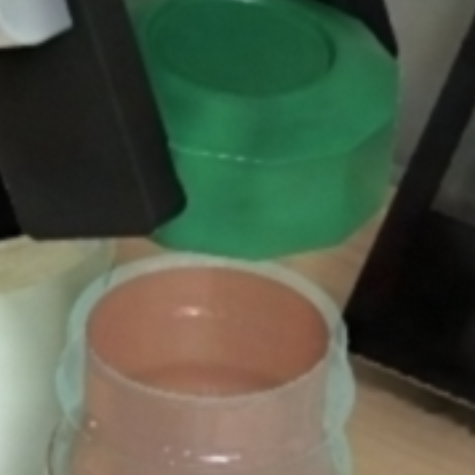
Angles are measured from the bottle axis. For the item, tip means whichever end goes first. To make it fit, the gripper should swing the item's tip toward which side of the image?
Right
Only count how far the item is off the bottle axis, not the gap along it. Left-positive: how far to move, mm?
0.9 mm
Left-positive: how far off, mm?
-0.9 mm
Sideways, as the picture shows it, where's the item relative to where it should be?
Too far right
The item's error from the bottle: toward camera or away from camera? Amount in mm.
Toward camera, 2.2 mm.
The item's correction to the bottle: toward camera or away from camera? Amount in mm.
Away from camera, 2.2 mm.
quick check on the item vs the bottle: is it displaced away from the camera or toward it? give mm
toward the camera, 2.2 mm
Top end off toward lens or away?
toward
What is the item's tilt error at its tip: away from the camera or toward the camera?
The tip is off by 2.3° away from the camera.
